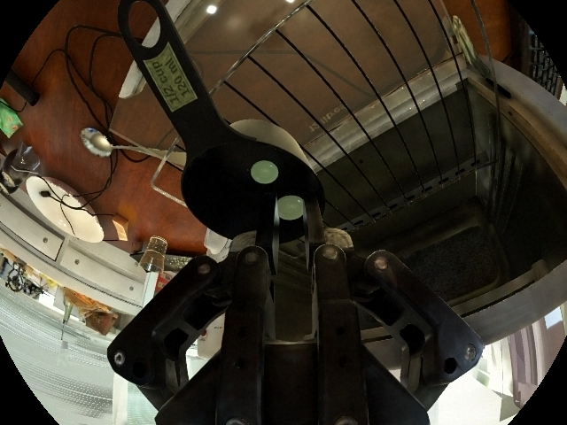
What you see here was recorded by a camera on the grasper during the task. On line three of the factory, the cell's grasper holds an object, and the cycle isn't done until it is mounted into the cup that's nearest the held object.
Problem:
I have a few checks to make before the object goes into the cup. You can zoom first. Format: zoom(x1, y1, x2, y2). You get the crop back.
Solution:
zoom(160, 0, 500, 340)
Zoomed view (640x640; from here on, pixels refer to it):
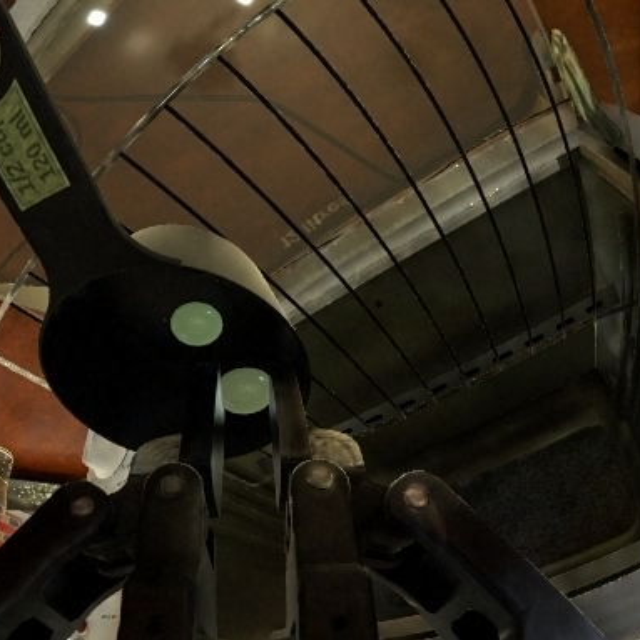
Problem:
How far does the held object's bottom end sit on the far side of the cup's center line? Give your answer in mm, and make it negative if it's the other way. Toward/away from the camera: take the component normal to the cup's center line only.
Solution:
-7
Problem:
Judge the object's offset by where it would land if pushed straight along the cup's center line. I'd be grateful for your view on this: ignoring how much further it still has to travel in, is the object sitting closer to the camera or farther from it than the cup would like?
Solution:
closer
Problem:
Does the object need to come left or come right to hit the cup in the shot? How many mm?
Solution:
Left, 20 mm
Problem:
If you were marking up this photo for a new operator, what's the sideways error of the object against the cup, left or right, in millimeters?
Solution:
Right, 20 mm
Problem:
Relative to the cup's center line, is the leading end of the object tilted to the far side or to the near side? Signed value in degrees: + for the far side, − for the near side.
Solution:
1
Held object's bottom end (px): (244, 382)
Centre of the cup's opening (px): (176, 390)
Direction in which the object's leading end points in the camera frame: [0.00, -0.79, 0.62]
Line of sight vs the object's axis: 50 deg
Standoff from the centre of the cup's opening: 2 mm
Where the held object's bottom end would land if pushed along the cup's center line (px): (244, 378)
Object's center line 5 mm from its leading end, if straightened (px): (245, 396)
